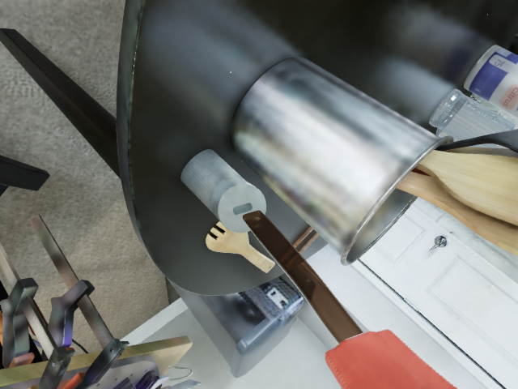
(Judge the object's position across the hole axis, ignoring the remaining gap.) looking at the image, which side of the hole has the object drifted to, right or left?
right

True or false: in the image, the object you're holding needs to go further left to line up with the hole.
True

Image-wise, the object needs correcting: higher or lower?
Higher

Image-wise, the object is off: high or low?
Low

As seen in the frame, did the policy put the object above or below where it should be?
Below

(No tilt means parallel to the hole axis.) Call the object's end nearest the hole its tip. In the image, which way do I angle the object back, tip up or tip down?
Tip down

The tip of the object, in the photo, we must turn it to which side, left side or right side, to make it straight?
left

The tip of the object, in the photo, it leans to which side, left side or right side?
right

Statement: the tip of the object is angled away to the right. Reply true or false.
true
